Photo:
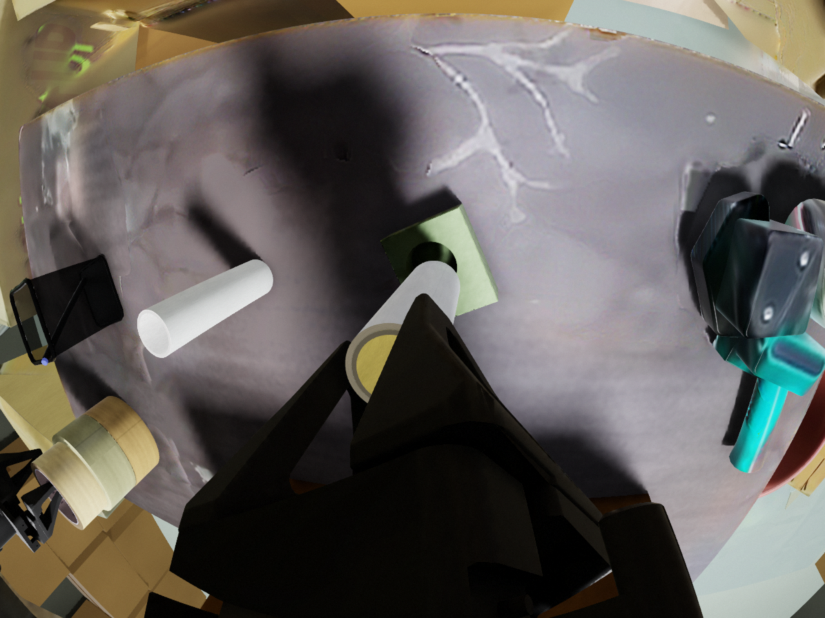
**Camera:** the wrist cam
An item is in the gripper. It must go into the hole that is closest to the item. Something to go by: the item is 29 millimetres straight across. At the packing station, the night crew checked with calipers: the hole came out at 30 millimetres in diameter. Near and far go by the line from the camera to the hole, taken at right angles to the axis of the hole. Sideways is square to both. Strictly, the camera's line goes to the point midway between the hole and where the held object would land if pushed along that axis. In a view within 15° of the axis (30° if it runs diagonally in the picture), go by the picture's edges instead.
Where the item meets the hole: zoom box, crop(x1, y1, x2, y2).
crop(380, 190, 520, 330)
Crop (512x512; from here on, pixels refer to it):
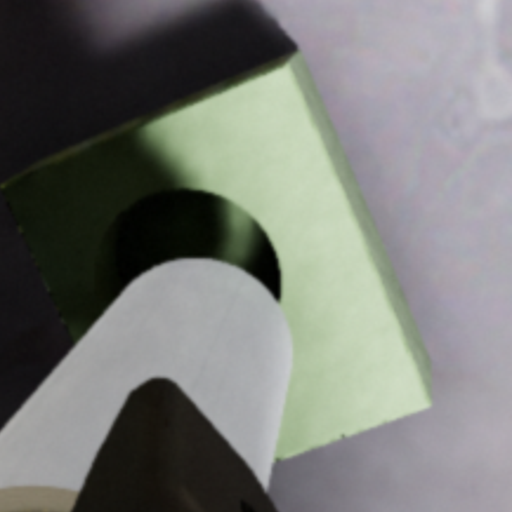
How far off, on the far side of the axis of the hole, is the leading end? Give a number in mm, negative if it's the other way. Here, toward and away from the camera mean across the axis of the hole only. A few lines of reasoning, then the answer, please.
Leading end at [197, 351], hole at [186, 282]
Gap along the axis ≈ 10.6 mm
Pushed straight in, it lands at [206, 332]
Its miss has a component of 34.1 px further from the camera
Scale that way ≈ 6.01 px/mm
Offset = 34.1 / 6.01 = 5.7 mm
Final answer: 5.7
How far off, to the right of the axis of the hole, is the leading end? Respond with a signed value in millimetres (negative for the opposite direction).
6.8
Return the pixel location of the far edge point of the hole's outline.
[142, 359]
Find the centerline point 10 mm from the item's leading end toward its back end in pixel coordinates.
[189, 367]
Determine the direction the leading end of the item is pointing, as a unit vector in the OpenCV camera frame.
[0.16, -0.28, 0.95]
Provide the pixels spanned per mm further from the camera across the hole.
6.1
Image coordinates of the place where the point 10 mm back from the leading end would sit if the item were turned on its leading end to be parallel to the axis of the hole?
[187, 371]
